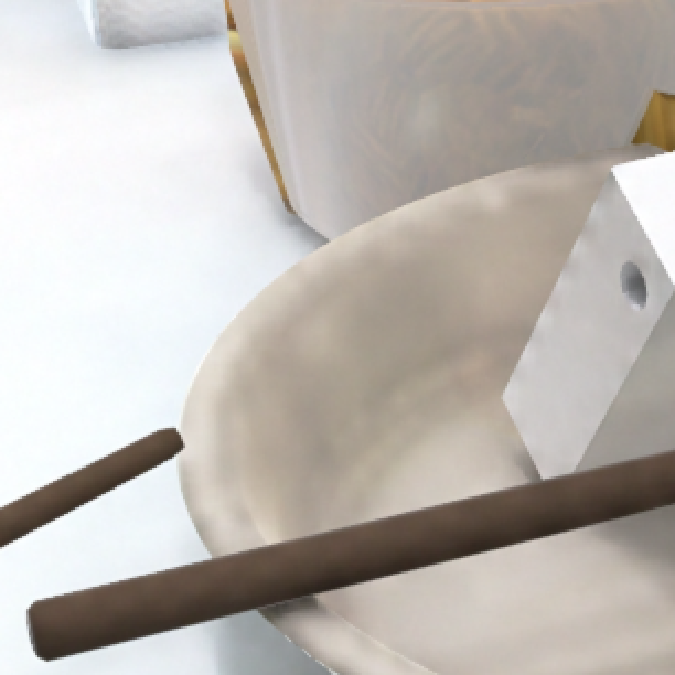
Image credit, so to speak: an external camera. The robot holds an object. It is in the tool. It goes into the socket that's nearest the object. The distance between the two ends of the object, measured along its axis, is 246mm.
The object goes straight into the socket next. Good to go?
Not yet. Swing the object's rear end 12° toward the top of the picture and 6° to the near side, pivoting on its leading end. Shift the object 3.9 mm toward the top of the picture and 2.7 mm to the near side. Then slide it straight in.
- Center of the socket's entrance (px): (633, 286)
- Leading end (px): (179, 437)
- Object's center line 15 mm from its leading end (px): (75, 489)
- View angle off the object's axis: 80°
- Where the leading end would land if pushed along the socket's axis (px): (632, 316)
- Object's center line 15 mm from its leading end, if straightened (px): (69, 466)
